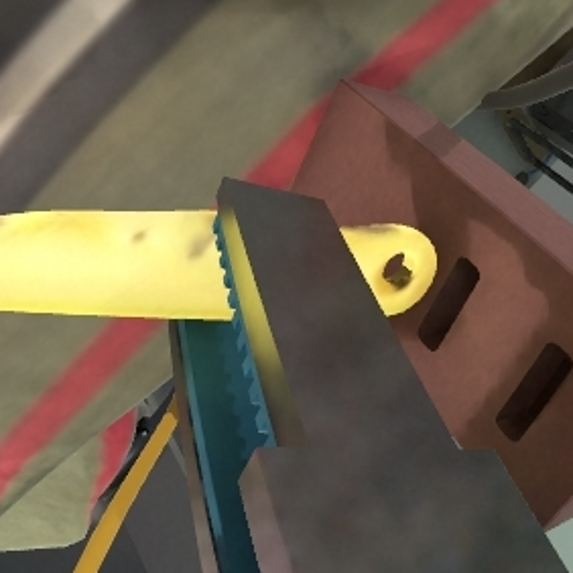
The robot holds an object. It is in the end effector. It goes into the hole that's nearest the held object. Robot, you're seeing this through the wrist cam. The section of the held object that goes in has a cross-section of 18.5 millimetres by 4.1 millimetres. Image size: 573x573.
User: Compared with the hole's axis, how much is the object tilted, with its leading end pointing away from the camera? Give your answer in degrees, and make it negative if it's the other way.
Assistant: -5
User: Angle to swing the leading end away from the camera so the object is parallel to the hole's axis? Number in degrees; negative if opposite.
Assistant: 5
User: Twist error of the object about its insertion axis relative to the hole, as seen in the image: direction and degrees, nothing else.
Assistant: counterclockwise 9°
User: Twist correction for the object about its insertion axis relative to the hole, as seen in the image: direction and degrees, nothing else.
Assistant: clockwise 9°
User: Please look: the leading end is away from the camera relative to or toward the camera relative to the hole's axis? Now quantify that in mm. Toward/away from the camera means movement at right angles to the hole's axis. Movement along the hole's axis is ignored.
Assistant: 0 mm
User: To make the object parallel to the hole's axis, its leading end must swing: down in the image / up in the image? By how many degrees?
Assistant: down, 1°
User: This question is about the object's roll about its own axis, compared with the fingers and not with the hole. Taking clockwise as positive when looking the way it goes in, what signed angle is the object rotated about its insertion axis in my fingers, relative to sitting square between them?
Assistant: -13°
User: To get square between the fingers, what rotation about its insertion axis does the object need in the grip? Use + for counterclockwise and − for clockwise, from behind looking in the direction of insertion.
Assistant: -13°
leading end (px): (430, 272)
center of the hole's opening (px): (447, 305)
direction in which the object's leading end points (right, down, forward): [0.78, 0.08, 0.62]
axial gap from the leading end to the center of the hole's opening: 5 mm
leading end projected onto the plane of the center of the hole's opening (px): (446, 272)
